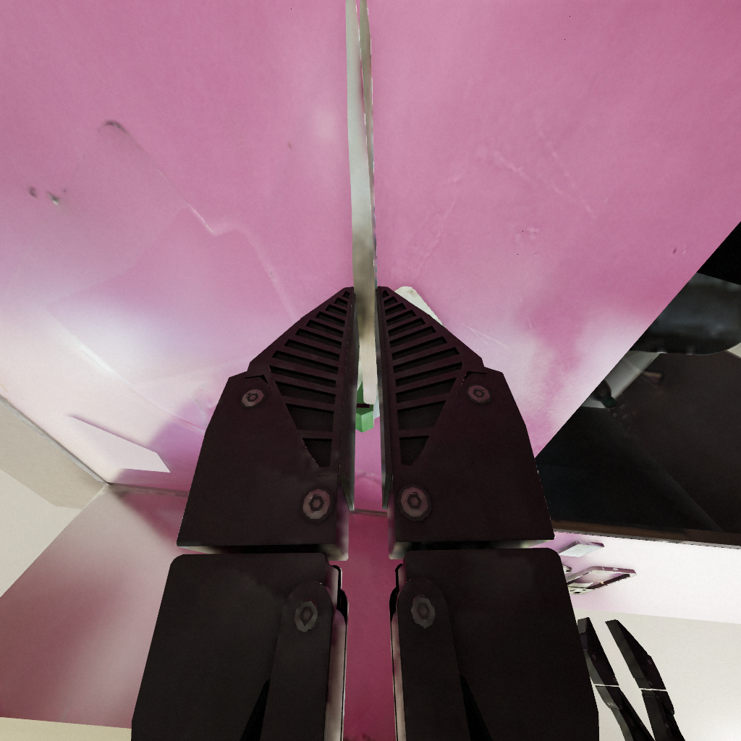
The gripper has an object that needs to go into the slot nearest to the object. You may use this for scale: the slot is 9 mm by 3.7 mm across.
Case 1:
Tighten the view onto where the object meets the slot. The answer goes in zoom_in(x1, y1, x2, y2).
zoom_in(320, 350, 420, 450)
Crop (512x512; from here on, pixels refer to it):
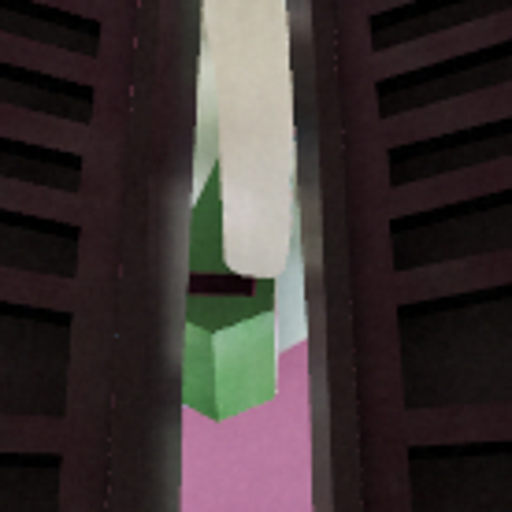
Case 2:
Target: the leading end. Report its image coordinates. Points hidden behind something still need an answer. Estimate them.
[256, 269]
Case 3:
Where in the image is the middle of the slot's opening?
[218, 284]
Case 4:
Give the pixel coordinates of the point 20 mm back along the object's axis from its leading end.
[254, 175]
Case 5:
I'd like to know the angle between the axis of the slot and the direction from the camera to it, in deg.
44°
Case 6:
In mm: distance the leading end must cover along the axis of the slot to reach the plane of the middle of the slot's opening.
9.6 mm
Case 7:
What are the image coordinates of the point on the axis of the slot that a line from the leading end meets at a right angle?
[215, 229]
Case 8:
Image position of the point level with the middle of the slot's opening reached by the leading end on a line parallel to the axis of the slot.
[257, 324]
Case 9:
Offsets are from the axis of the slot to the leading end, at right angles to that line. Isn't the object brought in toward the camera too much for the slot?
Yes
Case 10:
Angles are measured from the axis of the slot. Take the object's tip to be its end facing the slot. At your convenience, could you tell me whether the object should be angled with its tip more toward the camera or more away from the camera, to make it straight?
Toward
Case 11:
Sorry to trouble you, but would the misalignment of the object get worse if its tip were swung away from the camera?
Yes
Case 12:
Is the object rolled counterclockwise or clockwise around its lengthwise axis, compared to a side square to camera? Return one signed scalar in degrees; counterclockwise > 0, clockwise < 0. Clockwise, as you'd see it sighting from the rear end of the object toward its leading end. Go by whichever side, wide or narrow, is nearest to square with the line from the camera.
-10
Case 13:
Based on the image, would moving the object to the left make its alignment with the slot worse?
No
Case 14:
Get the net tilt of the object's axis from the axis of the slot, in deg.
15°
